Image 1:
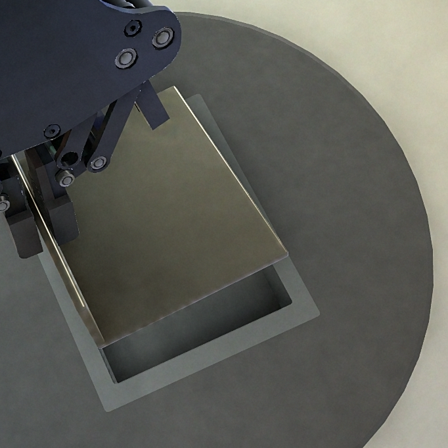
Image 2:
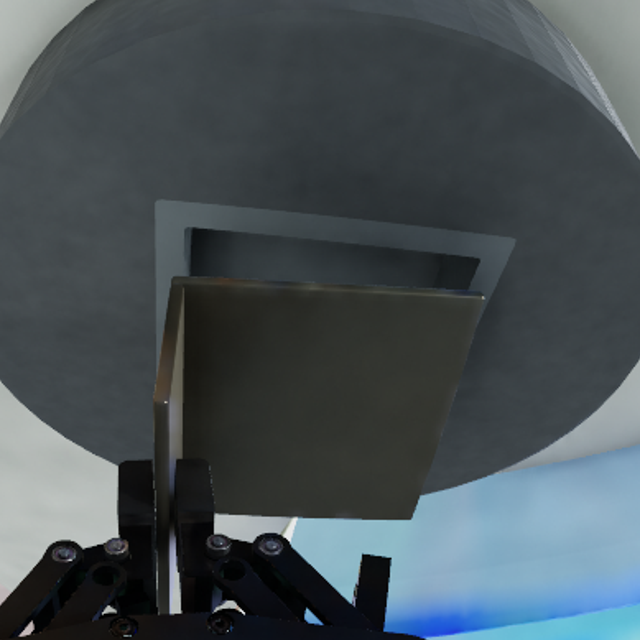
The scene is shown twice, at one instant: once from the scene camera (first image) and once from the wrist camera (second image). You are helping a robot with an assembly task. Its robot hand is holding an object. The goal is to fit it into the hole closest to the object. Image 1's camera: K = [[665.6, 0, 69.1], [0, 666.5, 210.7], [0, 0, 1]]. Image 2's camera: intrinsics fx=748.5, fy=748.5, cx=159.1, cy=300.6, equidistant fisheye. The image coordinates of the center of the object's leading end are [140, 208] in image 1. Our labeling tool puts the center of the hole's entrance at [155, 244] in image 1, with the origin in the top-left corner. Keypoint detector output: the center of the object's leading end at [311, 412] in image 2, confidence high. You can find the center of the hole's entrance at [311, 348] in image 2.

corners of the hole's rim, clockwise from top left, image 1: [29, 192], [192, 116], [293, 303], [114, 385]
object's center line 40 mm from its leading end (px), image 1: [127, 150]
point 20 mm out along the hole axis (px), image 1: [154, 234]
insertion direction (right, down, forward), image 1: [0.13, 0.24, 0.96]
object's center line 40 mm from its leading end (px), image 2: [319, 543]
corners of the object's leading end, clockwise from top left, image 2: [171, 273], [483, 289], [410, 513], [171, 504]
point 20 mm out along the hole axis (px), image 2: [310, 407]
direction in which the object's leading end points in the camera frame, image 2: [0.10, -0.59, 0.80]
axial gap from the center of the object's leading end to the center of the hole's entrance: 27.7 mm
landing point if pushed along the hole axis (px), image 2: [312, 327]
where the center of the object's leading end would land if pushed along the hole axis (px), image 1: [142, 225]

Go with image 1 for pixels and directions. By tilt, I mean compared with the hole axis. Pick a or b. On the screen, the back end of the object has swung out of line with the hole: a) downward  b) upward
b

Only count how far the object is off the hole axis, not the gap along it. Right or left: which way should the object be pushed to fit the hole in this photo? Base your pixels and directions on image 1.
It should be pushed to the right.

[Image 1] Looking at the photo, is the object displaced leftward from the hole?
Yes

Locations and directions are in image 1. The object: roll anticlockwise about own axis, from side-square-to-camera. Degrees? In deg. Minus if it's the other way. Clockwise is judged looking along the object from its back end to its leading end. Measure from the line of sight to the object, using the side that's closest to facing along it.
16

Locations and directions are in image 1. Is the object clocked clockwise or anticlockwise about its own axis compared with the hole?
anticlockwise

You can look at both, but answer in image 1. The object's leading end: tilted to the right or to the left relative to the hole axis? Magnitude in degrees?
right, 3°

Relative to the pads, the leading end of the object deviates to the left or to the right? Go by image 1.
right

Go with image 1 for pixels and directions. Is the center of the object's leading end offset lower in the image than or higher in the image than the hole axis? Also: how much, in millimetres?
higher, 7.9 mm
